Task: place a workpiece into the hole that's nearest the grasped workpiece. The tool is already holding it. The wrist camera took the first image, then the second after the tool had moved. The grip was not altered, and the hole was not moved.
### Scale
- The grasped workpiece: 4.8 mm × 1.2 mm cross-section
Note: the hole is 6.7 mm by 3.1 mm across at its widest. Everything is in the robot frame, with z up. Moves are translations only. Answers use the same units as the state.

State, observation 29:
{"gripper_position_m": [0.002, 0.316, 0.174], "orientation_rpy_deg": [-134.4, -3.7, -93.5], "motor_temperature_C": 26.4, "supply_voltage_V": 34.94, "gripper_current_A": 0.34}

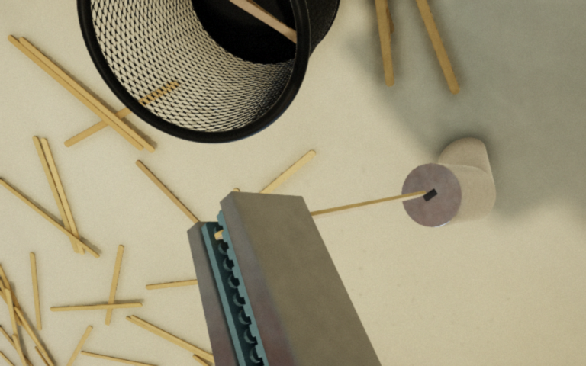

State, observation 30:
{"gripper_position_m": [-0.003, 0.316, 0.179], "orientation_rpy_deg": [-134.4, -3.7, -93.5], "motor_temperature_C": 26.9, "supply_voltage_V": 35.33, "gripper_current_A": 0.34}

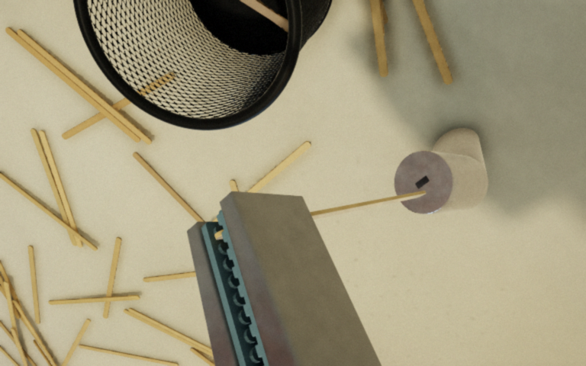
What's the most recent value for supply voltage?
35.33 V

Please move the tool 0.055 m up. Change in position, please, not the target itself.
[0.000, 0.000, 0.055]

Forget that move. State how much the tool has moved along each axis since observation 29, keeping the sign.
[-0.005, 0.000, 0.005]
